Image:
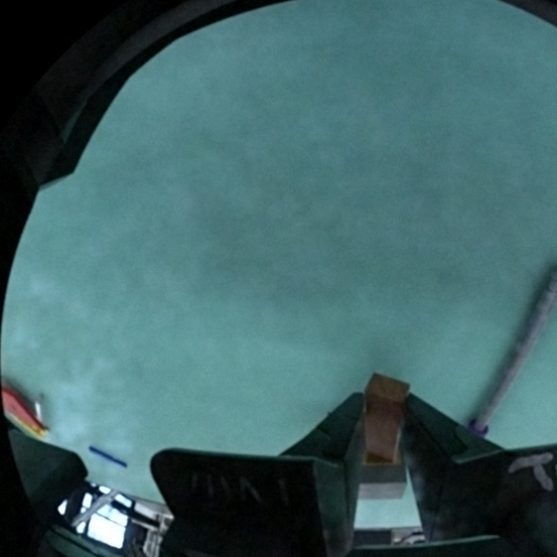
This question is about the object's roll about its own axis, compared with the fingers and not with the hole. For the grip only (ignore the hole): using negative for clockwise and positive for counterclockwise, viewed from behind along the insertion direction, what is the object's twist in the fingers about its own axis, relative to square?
-23°

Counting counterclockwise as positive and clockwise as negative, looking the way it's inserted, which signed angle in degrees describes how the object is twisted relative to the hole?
-23°
